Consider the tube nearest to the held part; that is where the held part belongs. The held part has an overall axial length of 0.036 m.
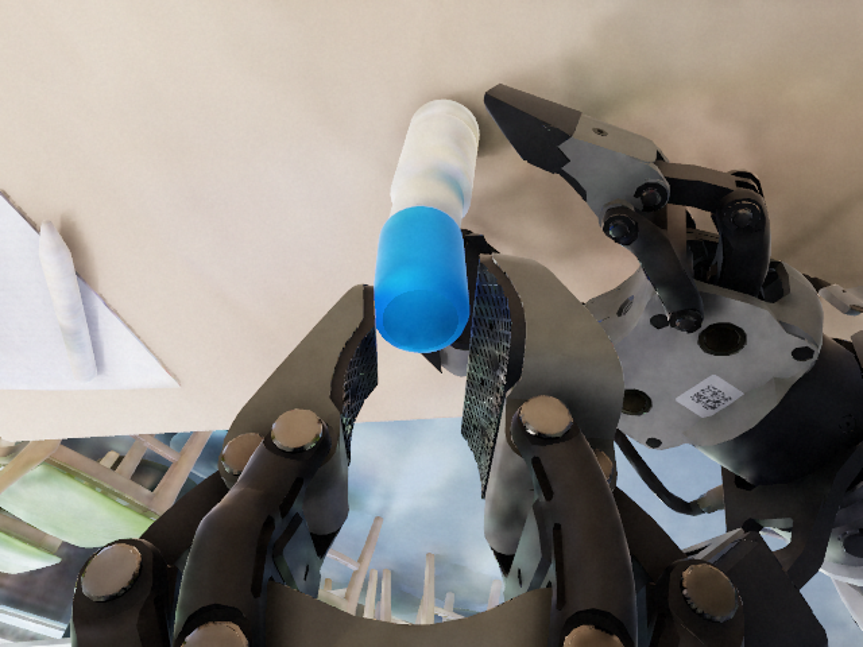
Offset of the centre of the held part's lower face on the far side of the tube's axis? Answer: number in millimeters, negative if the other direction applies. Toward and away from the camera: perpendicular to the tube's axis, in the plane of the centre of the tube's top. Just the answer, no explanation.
0
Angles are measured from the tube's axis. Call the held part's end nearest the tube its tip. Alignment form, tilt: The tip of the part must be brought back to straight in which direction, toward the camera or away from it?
The tip must be brought back 10° toward the camera.
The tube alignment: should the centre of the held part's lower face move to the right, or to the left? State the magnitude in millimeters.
0 mm
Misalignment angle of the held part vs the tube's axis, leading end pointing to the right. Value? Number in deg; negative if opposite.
-6
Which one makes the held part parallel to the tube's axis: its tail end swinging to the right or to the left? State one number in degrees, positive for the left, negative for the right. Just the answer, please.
6
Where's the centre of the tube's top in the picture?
(423, 230)
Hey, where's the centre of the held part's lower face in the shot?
(420, 243)
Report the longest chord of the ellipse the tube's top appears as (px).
73
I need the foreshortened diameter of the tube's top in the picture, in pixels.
58
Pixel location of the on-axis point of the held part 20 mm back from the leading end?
(420, 282)
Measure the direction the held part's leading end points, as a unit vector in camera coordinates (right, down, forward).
[-0.01, -0.63, 0.78]
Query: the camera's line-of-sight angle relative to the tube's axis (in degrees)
38
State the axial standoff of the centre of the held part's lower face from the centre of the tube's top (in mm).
6
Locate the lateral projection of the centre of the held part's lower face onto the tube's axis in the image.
(420, 243)
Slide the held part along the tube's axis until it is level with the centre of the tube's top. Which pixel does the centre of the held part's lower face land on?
(423, 231)
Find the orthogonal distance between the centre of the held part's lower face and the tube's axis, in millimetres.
0
